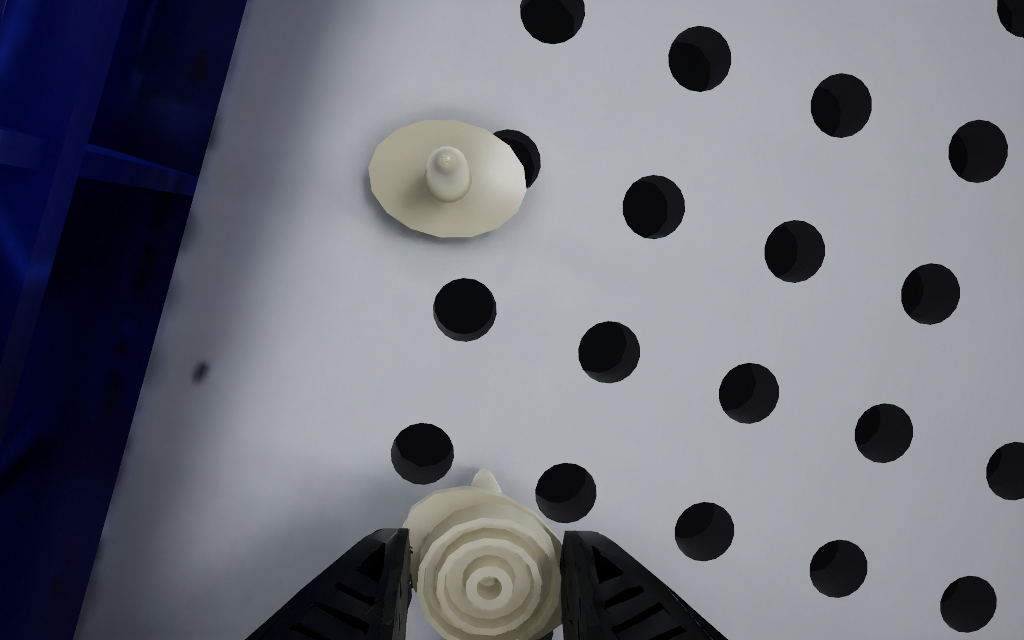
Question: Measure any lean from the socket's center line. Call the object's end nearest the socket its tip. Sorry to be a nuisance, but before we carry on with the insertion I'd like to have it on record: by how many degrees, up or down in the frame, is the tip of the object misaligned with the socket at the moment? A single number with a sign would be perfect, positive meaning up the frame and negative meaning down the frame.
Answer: +5°
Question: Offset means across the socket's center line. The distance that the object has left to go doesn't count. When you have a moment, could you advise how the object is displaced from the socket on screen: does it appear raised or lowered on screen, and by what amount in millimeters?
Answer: Lowered, 1.9 mm
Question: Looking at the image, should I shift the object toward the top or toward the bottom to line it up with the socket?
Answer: Shift it toward the top of the image.
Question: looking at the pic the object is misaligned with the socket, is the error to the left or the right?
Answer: to the right
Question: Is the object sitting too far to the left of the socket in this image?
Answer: No
